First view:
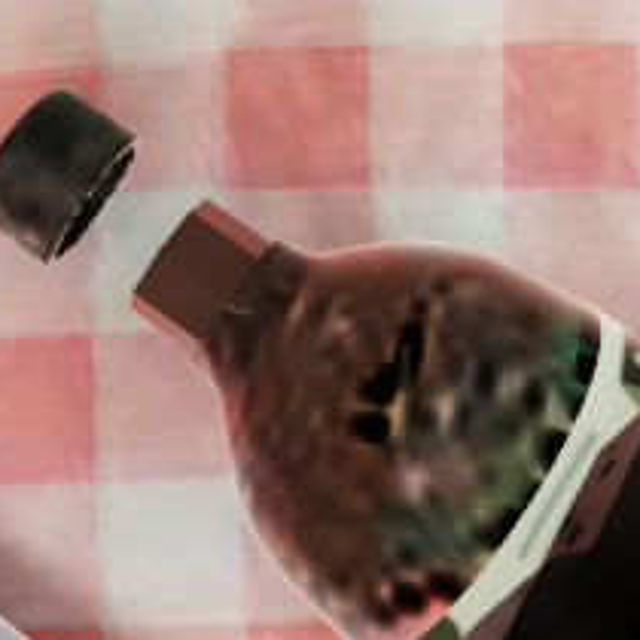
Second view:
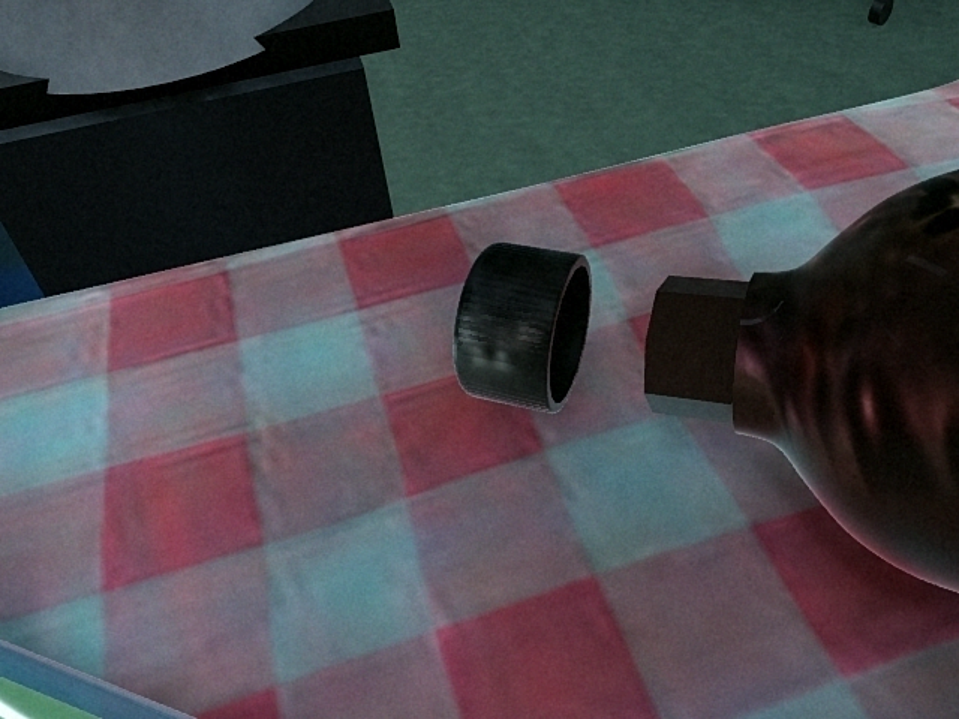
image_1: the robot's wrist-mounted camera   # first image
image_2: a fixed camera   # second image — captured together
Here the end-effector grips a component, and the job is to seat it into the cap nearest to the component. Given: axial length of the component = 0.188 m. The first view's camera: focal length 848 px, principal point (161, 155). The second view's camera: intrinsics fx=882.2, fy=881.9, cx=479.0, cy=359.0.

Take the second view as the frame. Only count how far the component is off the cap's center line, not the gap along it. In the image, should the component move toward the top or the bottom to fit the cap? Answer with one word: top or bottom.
bottom
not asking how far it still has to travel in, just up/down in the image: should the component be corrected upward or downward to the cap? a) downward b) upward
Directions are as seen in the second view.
a
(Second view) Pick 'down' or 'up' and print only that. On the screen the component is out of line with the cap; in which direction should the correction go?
down
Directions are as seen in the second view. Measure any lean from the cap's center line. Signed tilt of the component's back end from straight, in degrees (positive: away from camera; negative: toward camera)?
-5°
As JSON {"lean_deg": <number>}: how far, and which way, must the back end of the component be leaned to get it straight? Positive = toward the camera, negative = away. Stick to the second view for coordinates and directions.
{"lean_deg": -5}
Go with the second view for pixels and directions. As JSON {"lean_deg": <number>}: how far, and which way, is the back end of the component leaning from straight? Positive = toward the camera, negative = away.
{"lean_deg": 5}
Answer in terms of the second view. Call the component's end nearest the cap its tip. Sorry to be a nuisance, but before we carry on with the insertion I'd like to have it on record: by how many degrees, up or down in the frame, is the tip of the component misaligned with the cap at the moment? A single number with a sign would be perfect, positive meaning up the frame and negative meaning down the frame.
-4°
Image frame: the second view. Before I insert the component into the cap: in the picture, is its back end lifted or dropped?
Lifted
